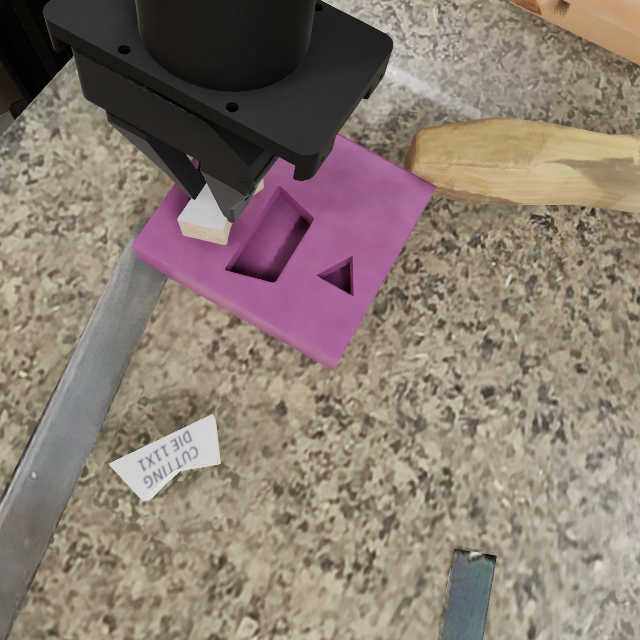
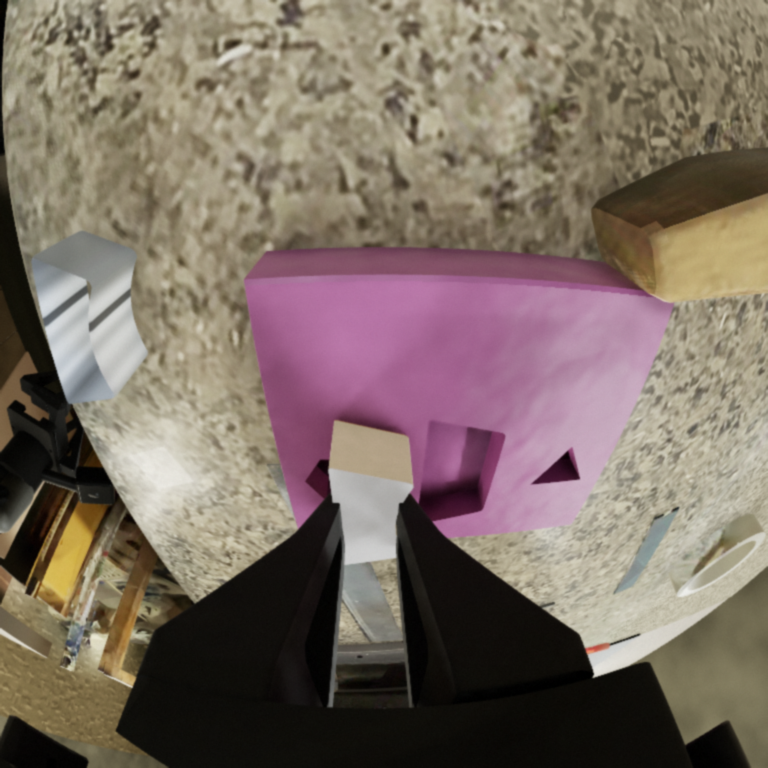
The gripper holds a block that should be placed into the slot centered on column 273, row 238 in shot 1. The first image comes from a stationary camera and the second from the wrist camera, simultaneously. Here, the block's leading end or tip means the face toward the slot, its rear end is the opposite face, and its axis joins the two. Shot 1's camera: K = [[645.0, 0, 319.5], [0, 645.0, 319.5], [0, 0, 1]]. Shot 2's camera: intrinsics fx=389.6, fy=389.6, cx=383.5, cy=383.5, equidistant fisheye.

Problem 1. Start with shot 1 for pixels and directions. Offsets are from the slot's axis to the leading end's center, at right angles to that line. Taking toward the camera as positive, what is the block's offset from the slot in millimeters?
-18.1 mm
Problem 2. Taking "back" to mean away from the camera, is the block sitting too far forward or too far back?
too far back
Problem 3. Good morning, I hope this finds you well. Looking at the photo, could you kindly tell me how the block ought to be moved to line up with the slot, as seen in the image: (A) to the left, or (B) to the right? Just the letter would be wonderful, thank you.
B
